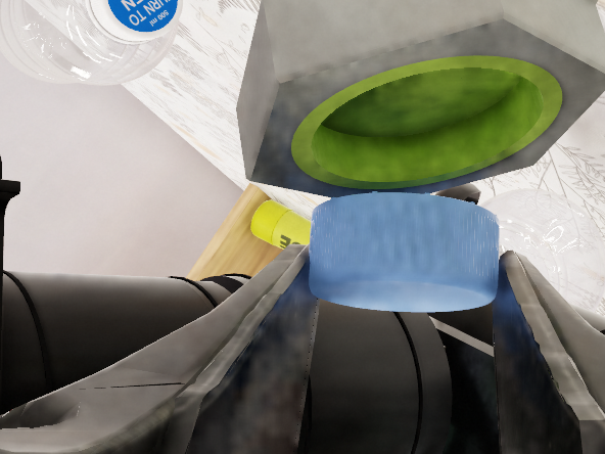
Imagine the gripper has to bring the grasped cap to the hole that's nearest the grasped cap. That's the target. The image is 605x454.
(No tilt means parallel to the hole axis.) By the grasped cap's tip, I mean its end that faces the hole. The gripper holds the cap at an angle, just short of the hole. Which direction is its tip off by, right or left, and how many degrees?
Right, 14 degrees
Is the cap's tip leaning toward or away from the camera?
It's leaning toward the camera.
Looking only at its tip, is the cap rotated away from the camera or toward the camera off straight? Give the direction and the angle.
Toward the camera, 4°
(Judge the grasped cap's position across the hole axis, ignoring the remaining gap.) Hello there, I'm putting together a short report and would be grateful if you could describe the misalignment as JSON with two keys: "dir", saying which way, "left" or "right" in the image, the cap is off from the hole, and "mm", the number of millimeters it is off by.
{"dir": "left", "mm": 6.6}
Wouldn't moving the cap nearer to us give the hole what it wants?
Yes
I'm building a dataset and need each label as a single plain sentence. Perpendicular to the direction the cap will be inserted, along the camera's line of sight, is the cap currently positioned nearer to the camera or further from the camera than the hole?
It is positioned further from the camera.
